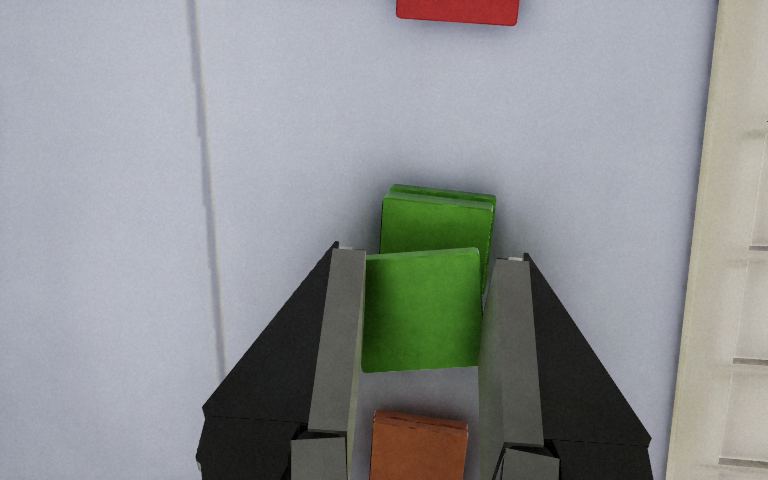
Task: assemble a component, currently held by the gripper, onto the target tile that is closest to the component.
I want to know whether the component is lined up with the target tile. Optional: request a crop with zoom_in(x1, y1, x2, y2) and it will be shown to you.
zoom_in(260, 180, 510, 430)
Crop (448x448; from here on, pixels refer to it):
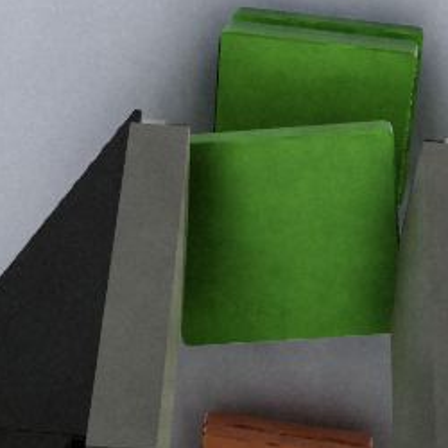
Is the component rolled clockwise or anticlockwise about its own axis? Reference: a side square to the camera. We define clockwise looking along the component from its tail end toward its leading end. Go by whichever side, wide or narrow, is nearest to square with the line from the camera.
anticlockwise
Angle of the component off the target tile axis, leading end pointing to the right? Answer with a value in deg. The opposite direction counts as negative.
-8
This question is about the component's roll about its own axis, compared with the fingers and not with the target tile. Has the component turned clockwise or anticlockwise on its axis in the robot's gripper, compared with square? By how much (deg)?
anticlockwise, 9°
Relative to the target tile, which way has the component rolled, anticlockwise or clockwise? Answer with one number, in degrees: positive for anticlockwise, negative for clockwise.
9
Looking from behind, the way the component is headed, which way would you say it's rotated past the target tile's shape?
Counterclockwise.
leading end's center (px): [284, 230]
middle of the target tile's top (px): [308, 133]
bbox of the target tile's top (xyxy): [207, 30, 417, 233]
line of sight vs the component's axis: 28°
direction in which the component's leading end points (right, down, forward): [0.04, -0.38, 0.92]
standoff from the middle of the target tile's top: 28.2 mm
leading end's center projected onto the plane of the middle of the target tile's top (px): [312, 135]
